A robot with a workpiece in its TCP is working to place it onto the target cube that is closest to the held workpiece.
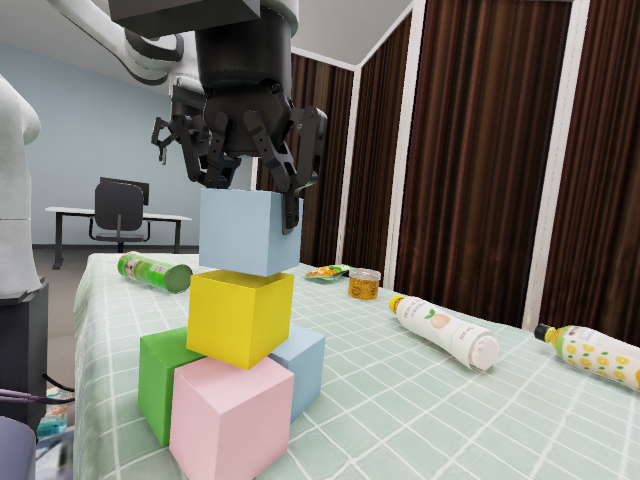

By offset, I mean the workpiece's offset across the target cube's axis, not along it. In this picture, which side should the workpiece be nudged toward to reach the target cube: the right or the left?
It should be nudged toward the left.
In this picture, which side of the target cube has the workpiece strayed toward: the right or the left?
It has strayed toward the right.
